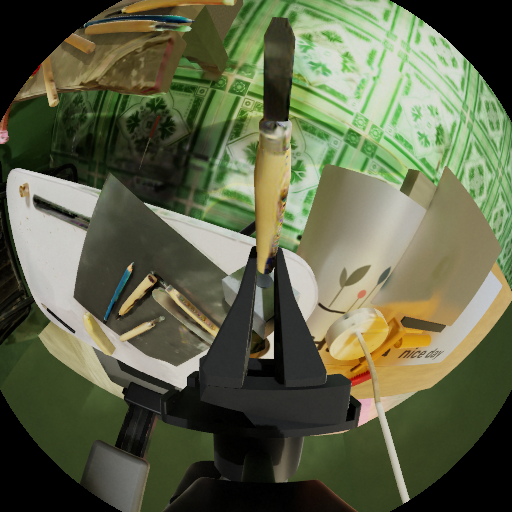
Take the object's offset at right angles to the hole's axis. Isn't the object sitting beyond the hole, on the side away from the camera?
Yes
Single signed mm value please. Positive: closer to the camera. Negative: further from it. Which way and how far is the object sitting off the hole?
-3
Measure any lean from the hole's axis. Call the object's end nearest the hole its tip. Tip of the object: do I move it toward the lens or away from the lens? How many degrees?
Toward the lens, 24°
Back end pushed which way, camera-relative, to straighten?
Away from the camera.
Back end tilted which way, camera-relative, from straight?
Toward the camera.
